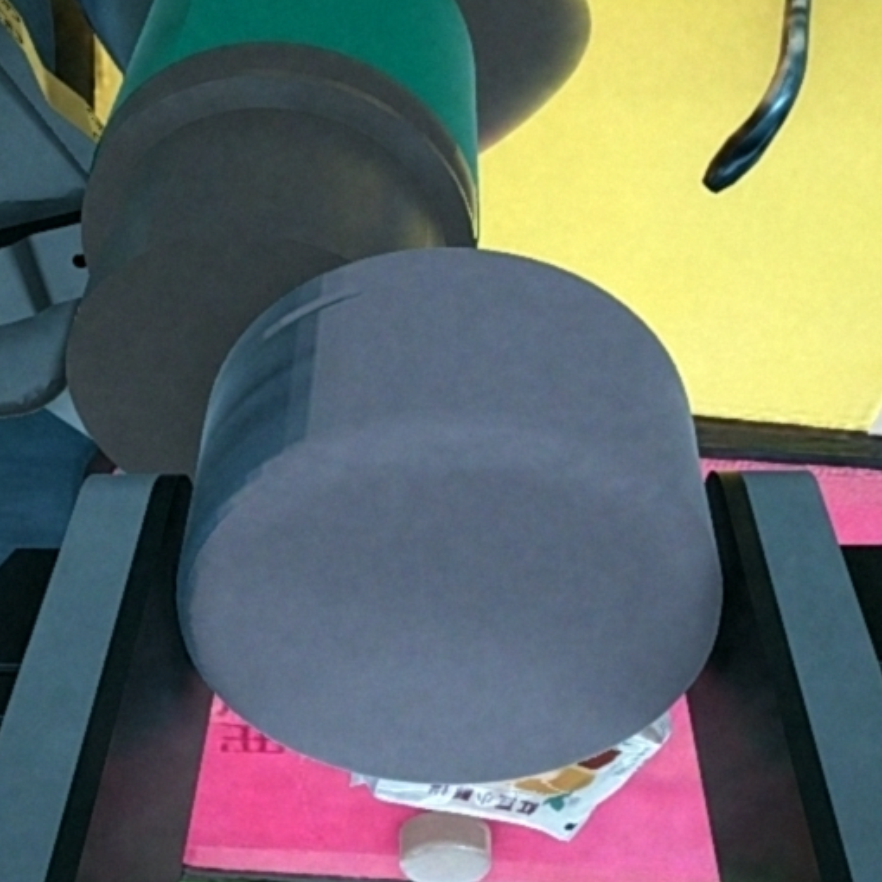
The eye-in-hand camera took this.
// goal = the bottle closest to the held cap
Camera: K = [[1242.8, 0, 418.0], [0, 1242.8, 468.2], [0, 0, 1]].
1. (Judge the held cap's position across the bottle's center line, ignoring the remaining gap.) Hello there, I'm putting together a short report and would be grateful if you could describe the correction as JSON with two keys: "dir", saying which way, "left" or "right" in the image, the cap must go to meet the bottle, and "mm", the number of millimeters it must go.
{"dir": "left", "mm": 16}
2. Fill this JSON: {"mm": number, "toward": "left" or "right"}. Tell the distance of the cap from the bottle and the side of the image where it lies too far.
{"mm": 16, "toward": "right"}
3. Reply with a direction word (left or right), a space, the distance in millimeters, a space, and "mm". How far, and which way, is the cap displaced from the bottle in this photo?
right 16 mm
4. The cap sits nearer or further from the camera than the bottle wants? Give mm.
Further, 1 mm.
